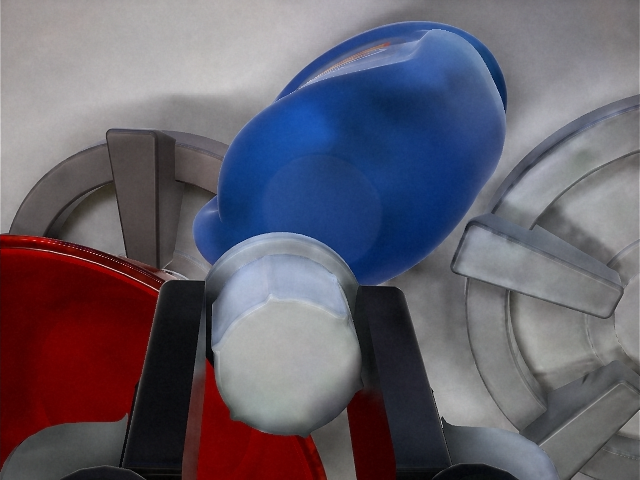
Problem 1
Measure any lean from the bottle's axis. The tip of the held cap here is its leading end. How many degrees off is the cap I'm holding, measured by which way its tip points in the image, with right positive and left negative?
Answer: -19°
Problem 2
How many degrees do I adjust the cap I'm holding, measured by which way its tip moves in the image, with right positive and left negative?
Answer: 19°
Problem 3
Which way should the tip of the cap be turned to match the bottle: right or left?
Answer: Right
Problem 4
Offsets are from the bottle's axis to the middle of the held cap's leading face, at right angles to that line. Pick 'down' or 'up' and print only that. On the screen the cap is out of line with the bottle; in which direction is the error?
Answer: down
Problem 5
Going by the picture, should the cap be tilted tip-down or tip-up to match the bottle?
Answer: tip-up
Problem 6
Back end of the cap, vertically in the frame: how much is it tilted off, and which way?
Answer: 8°, up
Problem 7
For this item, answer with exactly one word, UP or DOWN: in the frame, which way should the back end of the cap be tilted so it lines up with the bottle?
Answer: DOWN
